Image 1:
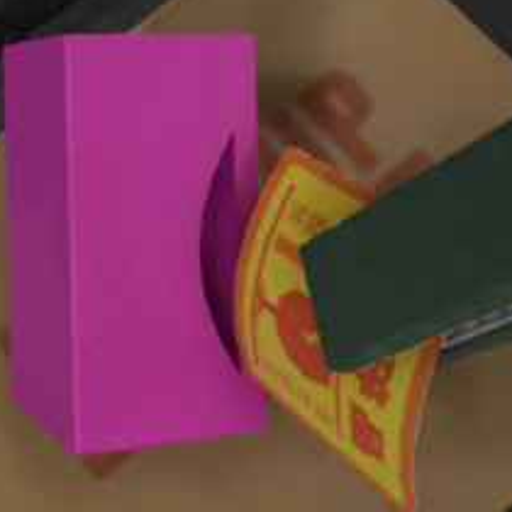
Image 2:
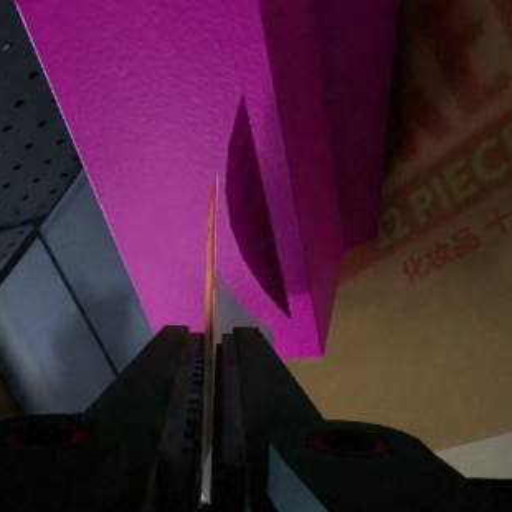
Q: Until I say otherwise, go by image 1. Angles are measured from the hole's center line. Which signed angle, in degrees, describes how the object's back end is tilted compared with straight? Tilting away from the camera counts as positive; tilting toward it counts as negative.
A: +12.8°
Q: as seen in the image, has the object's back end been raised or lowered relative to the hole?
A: it's been lowered.
